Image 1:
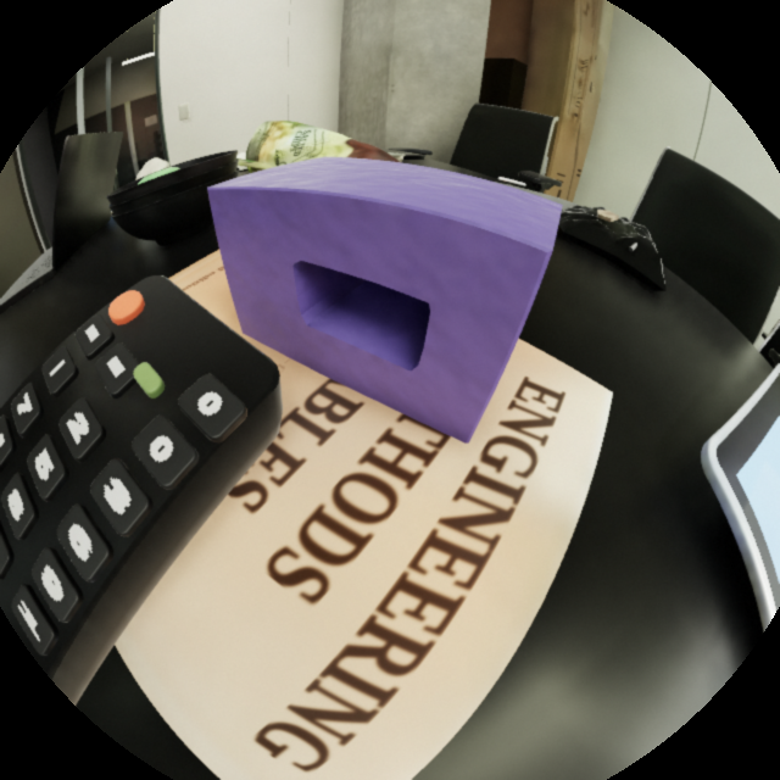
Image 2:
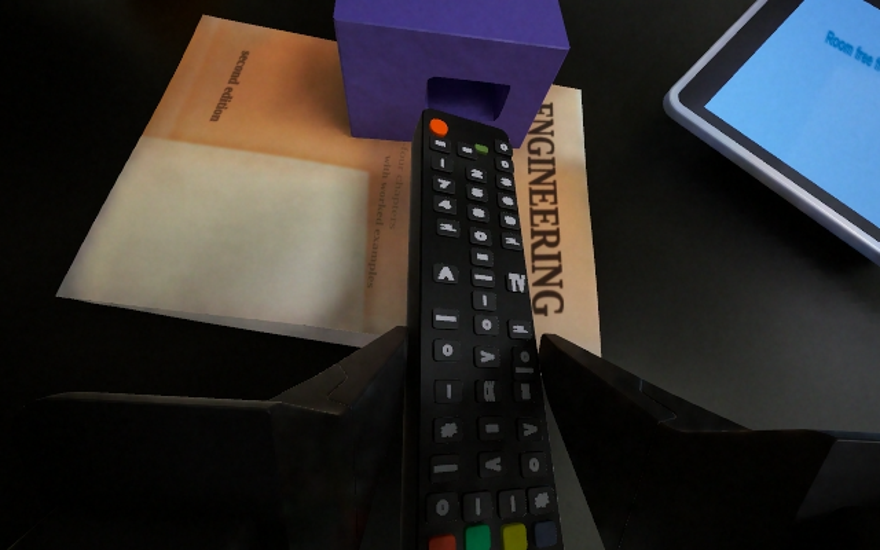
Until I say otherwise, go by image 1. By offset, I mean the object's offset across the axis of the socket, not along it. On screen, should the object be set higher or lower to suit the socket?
lower

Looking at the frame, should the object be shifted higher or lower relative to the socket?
Lower

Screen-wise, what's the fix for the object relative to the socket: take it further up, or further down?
Take it further down on the screen.

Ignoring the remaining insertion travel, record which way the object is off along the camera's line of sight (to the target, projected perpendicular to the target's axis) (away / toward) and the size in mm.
Toward, 2.7 mm

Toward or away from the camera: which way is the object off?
Toward the camera

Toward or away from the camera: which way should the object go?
Away from the camera
